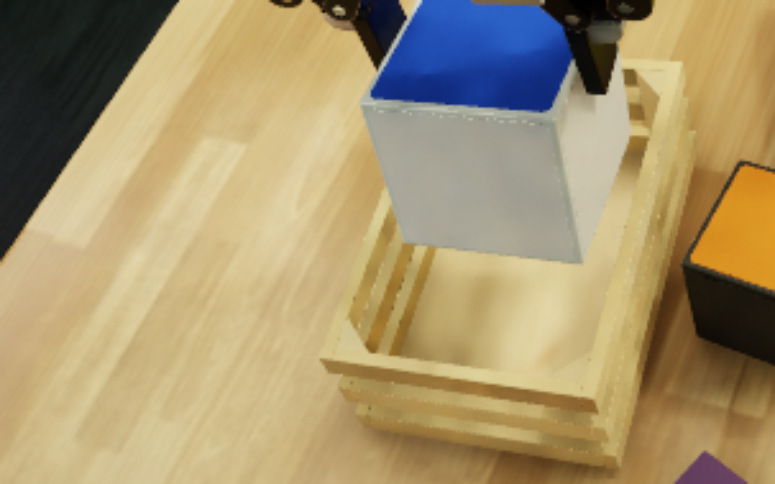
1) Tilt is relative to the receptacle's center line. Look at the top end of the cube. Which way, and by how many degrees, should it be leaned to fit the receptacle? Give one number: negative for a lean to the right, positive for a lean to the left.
+5°
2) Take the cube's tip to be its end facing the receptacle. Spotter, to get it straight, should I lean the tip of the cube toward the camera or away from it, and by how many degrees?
Away from the camera, 8°
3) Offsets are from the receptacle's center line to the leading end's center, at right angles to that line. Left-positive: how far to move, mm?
6.6 mm
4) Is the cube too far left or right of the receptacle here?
right
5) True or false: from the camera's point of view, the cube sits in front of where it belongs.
True
